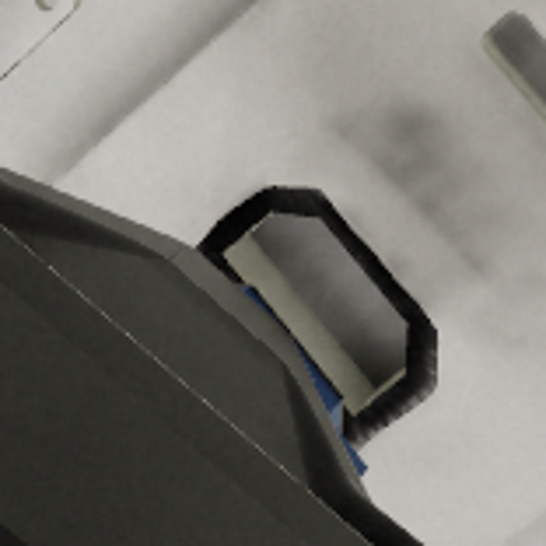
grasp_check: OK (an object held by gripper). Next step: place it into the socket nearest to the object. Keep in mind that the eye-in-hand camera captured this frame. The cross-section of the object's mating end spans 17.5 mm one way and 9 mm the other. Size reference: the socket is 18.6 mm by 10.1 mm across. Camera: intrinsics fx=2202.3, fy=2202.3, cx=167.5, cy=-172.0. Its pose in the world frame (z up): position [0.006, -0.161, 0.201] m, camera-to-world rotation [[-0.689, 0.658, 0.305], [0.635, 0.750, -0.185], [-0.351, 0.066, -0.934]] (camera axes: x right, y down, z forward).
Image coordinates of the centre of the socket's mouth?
(323, 304)
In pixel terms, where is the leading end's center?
(257, 375)
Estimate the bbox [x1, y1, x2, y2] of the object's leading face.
[149, 278, 343, 489]
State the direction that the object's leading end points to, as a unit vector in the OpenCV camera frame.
[0.29, 0.02, 0.96]
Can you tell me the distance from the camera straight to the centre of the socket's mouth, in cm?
20.2 cm
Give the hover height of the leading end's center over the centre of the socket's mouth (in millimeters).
20.7
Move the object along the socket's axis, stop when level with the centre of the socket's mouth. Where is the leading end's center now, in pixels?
(330, 306)
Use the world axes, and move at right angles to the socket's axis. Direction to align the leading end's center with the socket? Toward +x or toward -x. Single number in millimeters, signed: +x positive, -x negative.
0.3
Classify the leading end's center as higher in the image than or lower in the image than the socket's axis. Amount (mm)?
0.1 mm lower
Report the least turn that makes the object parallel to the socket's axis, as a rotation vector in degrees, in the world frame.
[-1, 6, 0]
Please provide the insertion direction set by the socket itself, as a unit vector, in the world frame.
[0.00, 0.00, -1.00]
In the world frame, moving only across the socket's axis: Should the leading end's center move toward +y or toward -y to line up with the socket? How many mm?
0.5 mm -y
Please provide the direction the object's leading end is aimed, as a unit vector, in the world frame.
[0.11, 0.02, -0.99]
